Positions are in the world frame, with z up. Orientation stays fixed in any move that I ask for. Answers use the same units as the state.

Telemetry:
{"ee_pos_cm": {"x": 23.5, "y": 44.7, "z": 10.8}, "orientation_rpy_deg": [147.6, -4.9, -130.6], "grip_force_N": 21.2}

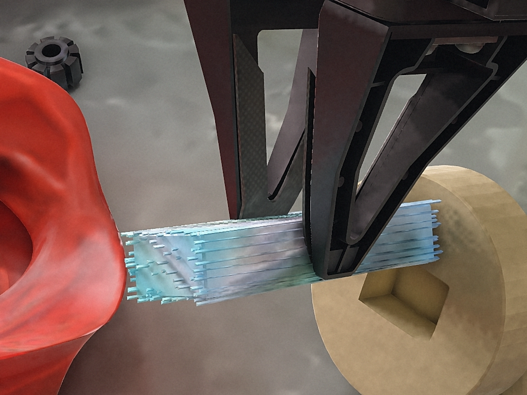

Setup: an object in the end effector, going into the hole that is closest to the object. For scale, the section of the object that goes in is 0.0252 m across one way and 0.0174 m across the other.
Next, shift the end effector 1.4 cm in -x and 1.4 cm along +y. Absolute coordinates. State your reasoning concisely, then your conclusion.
Now at {"x": 23.5, "y": 44.7, "z": 10.8}
Move by {"x": -1.4, "y": 1.4, "z": 0.0}
x: 23.5 - 1.4 = 22.1
y: 44.7 + 1.4 = 46.1
z: 10.8 + 0.0 = 10.8
So: {"x": 22.1, "y": 46.1, "z": 10.8}

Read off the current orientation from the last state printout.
[147.6, -4.9, -130.6]
